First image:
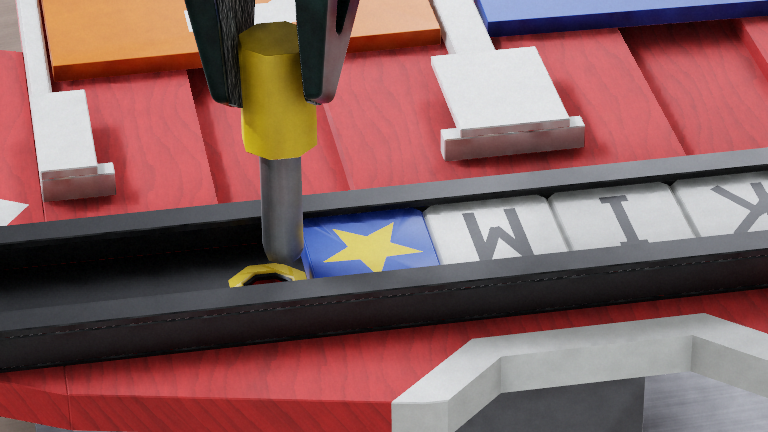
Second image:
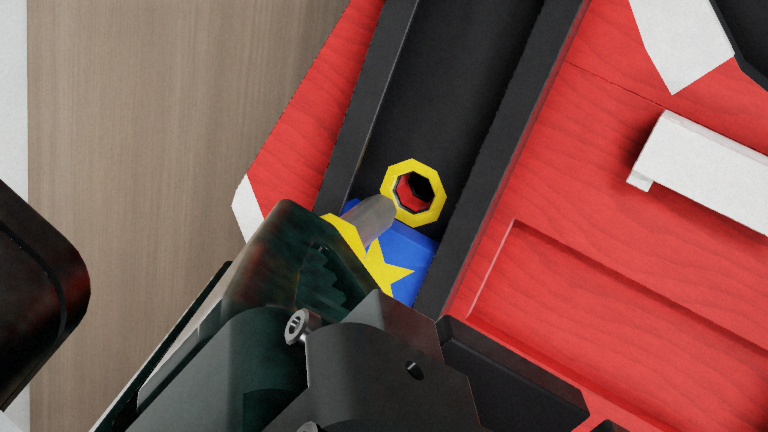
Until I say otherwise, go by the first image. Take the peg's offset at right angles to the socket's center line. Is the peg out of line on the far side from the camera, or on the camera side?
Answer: On the camera side, 3.0 mm.
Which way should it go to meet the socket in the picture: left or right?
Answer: Left
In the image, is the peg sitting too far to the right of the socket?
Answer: Yes
